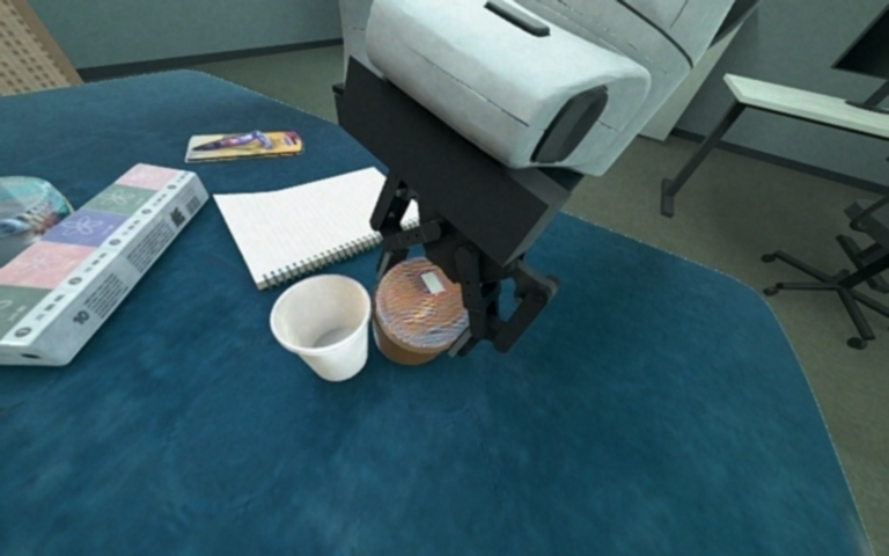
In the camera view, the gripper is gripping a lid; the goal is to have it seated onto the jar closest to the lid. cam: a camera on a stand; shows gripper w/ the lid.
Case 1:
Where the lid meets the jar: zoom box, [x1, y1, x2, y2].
[350, 230, 550, 430]
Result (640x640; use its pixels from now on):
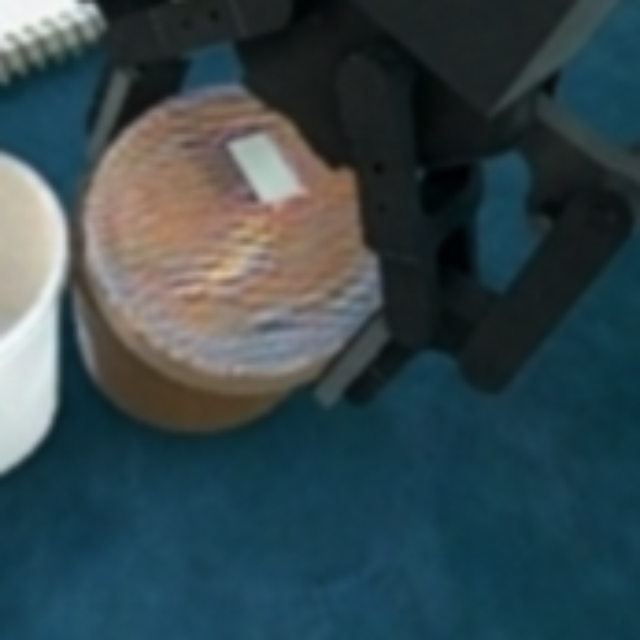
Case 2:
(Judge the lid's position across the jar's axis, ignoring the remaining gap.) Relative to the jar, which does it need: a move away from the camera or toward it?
away
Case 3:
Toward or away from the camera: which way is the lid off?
Toward the camera
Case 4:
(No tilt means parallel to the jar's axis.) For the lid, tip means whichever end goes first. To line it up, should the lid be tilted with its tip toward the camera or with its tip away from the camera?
Tilt it 11.9° with its tip toward the camera.
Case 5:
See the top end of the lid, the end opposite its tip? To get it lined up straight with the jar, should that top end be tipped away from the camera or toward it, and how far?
Away from the camera, 11.9 degrees.
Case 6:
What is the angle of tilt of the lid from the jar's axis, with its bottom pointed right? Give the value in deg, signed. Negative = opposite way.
-3.0
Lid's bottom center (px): (242, 241)
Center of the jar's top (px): (204, 214)
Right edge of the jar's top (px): (334, 223)
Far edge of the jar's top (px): (213, 119)
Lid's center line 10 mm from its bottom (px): (246, 225)
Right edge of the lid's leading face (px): (391, 254)
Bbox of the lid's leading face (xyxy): [85, 110, 390, 394]
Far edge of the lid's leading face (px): (252, 111)
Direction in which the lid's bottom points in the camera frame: [-0.16, 0.49, 0.86]
